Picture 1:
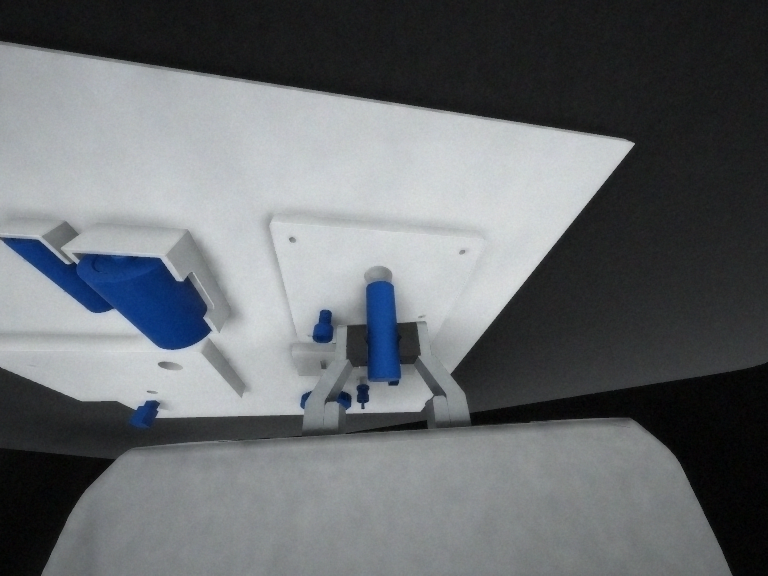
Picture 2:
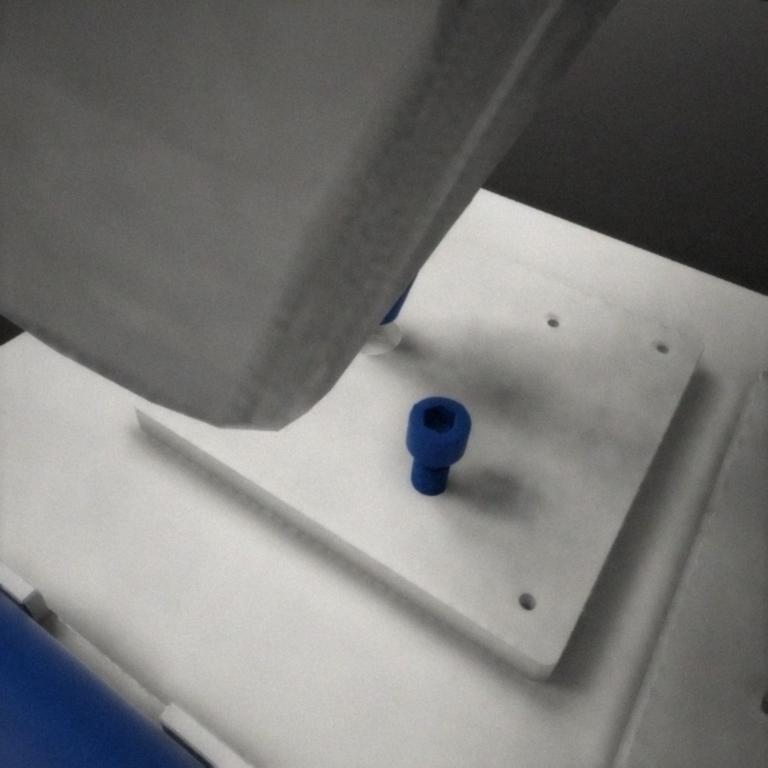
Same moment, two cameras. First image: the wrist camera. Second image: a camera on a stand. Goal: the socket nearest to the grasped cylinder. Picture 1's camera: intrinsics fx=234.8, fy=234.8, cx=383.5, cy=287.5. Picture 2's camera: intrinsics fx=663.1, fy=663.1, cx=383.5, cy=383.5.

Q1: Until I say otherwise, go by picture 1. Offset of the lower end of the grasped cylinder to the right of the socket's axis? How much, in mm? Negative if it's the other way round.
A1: +1
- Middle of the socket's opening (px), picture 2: [370, 333]
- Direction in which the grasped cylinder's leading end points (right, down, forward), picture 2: [-0.30, 0.58, 0.76]
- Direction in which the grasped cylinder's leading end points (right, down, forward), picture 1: [-0.05, -0.88, 0.47]
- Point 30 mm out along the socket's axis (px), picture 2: [377, 238]
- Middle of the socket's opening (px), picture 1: [378, 276]
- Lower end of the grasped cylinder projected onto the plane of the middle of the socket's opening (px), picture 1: [379, 275]
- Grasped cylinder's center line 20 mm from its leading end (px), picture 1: [381, 321]
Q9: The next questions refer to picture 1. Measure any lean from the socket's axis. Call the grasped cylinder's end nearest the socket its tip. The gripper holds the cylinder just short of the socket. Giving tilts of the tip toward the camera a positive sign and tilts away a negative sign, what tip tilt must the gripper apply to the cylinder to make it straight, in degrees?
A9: -15°
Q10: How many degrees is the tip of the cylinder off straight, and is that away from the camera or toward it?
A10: 15°, toward the camera
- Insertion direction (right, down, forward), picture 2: [-0.07, 0.69, 0.72]
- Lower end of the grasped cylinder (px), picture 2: [370, 303]
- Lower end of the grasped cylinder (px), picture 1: [379, 287]
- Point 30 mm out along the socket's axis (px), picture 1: [380, 317]
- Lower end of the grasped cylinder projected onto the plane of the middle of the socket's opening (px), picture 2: [368, 330]
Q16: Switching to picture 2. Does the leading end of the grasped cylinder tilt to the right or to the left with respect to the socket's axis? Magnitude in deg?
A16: 14° left
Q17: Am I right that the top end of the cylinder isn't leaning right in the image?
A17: No
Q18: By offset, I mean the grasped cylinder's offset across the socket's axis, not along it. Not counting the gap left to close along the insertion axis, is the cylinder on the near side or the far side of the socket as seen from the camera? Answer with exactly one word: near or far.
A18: far
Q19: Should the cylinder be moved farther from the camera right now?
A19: No
